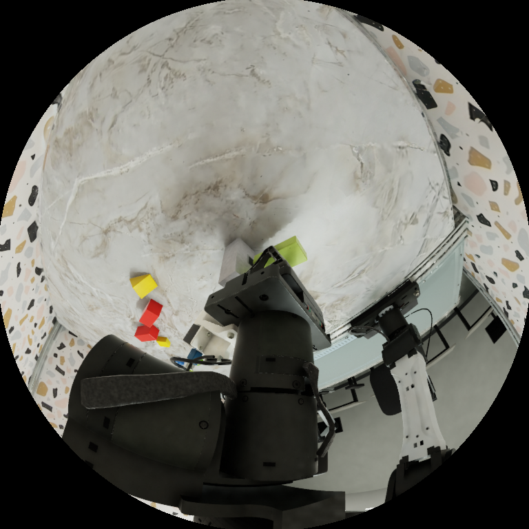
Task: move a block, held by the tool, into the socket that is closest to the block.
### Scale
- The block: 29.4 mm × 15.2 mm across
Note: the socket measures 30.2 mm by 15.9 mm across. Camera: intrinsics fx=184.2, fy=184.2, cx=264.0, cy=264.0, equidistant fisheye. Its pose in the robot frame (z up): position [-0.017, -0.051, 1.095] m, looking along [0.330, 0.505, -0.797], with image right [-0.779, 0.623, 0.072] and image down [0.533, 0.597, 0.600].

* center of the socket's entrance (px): (256, 266)
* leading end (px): (260, 267)
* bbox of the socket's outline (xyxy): [248, 255, 264, 277]
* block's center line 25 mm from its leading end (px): (277, 259)
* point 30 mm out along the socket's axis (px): (275, 253)
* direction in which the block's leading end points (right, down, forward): [-0.83, 0.39, 0.40]
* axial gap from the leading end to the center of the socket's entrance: 0.5 cm
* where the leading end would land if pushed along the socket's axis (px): (257, 269)
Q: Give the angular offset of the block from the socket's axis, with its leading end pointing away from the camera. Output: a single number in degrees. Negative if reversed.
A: +5
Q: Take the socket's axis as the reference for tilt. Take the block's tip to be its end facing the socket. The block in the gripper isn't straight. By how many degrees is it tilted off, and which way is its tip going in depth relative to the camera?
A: 5°, tip away from the camera
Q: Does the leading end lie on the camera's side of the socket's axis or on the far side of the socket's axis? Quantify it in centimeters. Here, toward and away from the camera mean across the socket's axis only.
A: Can't tell exactly from this view: probably between 1.7 cm to the camera's side and 0.2 cm to the camera's side. I'd look again from closer, or from another side.
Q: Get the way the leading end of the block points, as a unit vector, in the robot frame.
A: [0.99, -0.08, -0.14]
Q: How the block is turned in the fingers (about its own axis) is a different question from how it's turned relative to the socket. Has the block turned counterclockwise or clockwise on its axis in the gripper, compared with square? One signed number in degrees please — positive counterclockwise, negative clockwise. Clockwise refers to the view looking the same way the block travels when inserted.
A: 0
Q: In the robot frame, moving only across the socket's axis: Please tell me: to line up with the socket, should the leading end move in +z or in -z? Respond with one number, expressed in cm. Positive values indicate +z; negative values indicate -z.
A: -0.5
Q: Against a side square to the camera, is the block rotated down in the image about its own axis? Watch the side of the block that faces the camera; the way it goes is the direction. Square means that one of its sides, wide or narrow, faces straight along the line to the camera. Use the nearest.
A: yes
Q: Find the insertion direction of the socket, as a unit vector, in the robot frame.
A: [1.00, 0.00, 0.00]
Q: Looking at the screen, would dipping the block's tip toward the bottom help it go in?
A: Yes
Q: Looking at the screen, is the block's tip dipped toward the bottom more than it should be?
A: No
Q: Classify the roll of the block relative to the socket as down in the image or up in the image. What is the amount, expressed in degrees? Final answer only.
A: 5° up
